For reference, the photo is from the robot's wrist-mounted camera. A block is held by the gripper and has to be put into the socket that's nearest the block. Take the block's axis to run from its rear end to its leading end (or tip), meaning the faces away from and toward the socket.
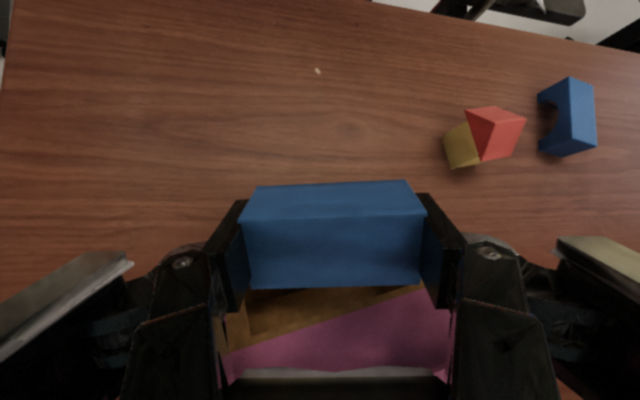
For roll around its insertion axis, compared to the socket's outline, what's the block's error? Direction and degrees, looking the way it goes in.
Clockwise 22°

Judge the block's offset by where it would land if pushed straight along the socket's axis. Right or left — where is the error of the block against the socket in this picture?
Right

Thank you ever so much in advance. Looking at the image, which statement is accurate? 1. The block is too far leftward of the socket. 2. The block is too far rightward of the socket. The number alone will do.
2

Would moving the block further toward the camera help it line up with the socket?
No

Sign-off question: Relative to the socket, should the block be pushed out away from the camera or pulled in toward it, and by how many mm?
Out away from the camera, 2.3 mm
